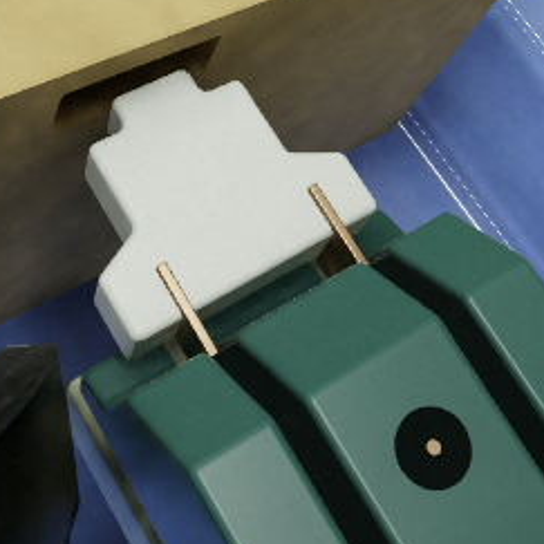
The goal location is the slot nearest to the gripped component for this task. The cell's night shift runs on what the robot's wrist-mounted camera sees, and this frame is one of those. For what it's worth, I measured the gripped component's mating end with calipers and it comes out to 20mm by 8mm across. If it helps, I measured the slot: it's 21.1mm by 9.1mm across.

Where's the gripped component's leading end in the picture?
(144, 97)
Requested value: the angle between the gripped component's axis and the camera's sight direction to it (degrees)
69.0
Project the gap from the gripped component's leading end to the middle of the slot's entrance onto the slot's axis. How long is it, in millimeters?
0.6 mm
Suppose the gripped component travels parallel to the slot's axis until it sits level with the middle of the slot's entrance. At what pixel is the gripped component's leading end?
(141, 93)
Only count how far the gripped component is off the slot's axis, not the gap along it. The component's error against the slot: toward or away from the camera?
Away
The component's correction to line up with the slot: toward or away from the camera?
Toward
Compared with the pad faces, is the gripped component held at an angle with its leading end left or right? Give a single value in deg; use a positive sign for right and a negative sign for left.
-32.0
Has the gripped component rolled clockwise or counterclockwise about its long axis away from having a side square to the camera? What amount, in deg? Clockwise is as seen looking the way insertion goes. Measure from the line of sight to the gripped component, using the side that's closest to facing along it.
19.6° clockwise
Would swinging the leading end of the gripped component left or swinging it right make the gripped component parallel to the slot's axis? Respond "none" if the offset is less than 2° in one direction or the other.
none
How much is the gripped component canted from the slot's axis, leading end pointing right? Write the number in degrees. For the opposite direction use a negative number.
0.8
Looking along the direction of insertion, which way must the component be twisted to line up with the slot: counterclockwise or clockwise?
clockwise
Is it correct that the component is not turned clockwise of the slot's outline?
Yes
